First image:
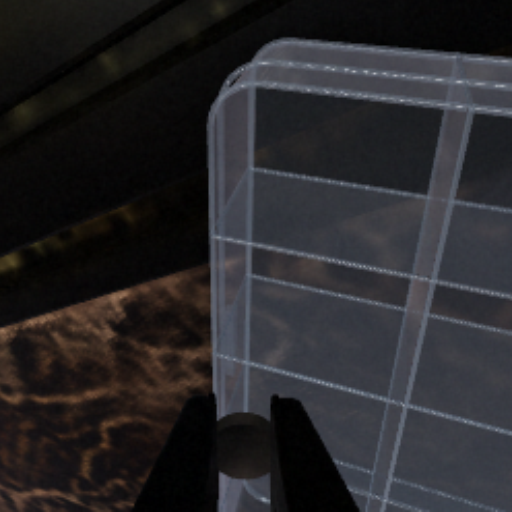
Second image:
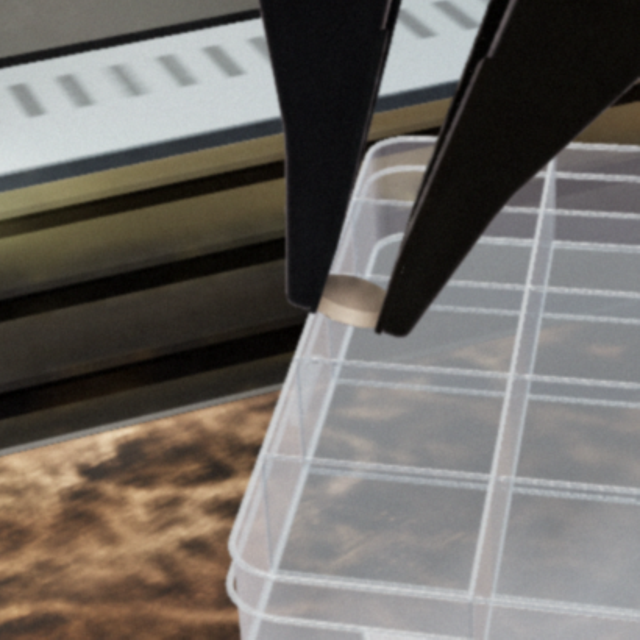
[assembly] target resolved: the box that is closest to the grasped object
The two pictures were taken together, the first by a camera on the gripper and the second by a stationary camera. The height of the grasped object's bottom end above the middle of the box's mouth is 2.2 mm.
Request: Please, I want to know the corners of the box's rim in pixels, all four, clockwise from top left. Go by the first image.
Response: (216, 355), (403, 406), (383, 498), (217, 446)
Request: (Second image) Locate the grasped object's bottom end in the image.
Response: (347, 314)
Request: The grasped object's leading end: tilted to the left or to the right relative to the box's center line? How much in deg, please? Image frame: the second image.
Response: left, 16.0°
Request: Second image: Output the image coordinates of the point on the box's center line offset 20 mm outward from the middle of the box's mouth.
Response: (412, 203)
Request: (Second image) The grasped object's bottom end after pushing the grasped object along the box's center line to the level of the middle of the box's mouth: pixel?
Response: (348, 327)
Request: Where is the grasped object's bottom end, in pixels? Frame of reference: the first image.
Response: (244, 433)
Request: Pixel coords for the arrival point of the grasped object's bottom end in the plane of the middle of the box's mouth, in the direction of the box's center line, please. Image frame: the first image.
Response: (247, 422)
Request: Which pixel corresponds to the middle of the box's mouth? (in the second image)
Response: (414, 322)
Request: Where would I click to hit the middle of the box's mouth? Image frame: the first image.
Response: (300, 428)
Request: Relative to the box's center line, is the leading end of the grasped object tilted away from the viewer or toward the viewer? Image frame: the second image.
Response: toward
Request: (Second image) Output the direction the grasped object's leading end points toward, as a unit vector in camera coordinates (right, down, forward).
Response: [-0.20, 0.91, 0.37]
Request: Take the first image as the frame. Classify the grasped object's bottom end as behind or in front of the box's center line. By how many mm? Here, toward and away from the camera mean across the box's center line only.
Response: behind, 4 mm
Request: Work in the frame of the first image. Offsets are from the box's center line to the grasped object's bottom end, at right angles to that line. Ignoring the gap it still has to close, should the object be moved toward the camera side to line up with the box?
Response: Yes
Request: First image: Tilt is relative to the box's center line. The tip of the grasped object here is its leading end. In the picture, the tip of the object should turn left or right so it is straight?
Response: right
